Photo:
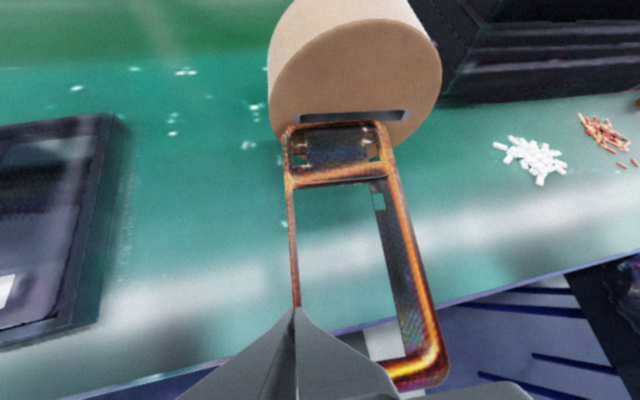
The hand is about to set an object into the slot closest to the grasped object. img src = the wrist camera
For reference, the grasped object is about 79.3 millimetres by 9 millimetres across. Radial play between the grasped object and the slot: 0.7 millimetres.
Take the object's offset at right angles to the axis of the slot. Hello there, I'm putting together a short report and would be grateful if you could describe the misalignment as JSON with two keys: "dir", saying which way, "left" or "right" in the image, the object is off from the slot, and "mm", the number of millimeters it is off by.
{"dir": "left", "mm": 15.9}

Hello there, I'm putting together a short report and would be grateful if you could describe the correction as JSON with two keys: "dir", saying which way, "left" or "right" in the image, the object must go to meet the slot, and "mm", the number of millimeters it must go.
{"dir": "right", "mm": 15.9}

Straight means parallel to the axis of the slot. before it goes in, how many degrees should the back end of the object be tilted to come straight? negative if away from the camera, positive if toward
+5.3°

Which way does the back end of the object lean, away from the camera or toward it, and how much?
Away from the camera, 5.3 degrees.

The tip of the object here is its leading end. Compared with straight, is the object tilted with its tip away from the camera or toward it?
It's tilted with its tip toward the camera.

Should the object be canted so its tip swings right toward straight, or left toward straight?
Left

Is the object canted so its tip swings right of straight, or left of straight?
Right
